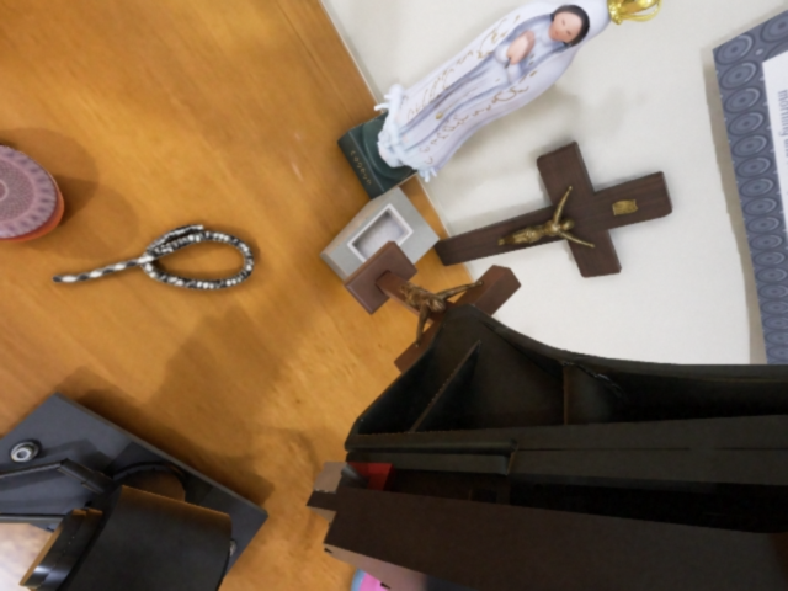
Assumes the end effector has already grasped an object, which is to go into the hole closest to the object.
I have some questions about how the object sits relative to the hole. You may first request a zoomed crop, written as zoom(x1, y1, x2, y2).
zoom(260, 130, 480, 350)
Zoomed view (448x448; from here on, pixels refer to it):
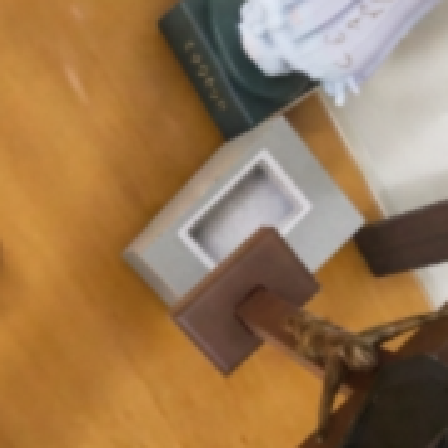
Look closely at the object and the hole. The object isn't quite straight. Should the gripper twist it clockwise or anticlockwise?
anticlockwise
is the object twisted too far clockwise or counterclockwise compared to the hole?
clockwise
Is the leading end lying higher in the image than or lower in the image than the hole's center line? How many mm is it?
29 mm lower
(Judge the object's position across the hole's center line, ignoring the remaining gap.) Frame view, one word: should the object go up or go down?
up
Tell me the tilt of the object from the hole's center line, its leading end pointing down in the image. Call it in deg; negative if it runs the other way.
0.9
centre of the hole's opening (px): [246, 219]
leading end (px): [240, 298]
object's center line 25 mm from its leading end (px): [258, 306]
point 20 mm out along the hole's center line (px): [257, 221]
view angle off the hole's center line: 15.6°
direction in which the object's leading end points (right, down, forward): [-0.31, -0.18, 0.93]
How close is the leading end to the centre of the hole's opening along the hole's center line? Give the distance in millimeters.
Hard to tell at this size: probably 56 to 93 mm. A closer look would settle it.
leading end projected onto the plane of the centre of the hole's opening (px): [199, 276]
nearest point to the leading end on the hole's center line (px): [299, 226]
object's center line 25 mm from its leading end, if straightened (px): [258, 307]
